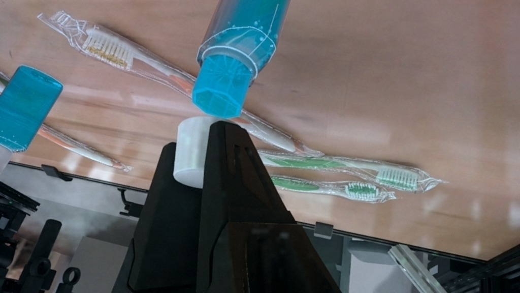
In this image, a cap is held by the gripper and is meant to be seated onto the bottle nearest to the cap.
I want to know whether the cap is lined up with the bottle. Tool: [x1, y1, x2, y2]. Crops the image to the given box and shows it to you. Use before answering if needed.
[170, 70, 270, 170]
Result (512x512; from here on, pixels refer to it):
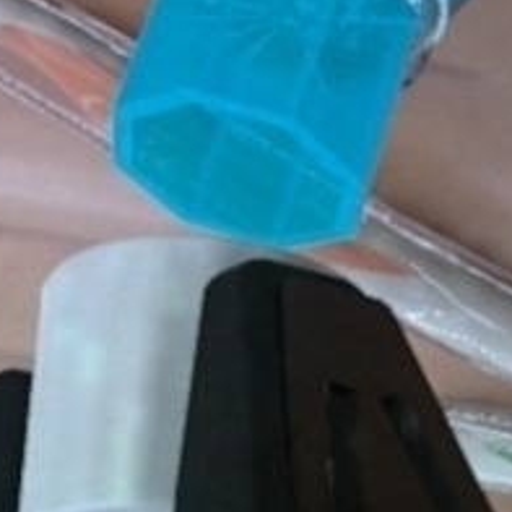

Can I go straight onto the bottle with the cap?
No. Swing the cap's rear end 12 degrees to the left, pivoting on its leading end. Move the cap 1.7 mm to the left and 9.4 mm nearer to the camera. Then push it straight on.
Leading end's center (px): (213, 309)
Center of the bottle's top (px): (234, 173)
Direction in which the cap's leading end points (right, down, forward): [0.04, -0.92, 0.38]
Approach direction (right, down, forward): [0.24, -0.86, 0.44]
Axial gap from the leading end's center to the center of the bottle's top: 5.2 mm
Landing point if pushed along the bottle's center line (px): (235, 247)
